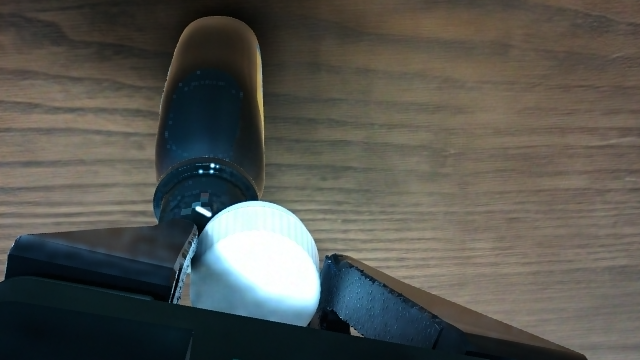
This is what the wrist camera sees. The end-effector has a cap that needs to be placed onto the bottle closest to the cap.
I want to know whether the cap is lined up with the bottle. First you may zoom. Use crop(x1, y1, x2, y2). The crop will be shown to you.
crop(120, 30, 450, 360)
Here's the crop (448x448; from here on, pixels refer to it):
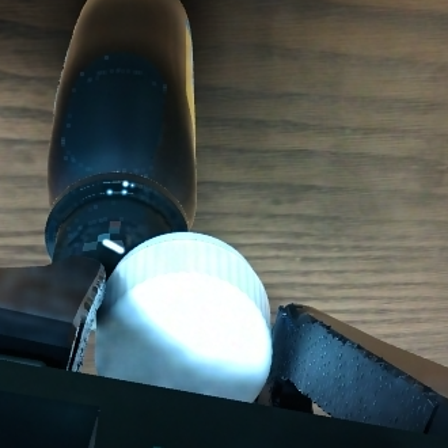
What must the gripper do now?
Swing the cap's back end 14 deg away from the camera, pivoting on its leading end. Move the cap 13.5 mm left and 2.5 mm away from the camera. Then slide it straight on.
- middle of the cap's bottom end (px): (183, 304)
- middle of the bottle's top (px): (112, 285)
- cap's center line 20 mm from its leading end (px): (184, 355)
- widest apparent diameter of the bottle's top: 128 px
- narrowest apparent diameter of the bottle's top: 99 px
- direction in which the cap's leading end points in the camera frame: [-0.09, -0.32, 0.94]
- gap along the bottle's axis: 7.9 mm
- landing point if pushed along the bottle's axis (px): (183, 278)
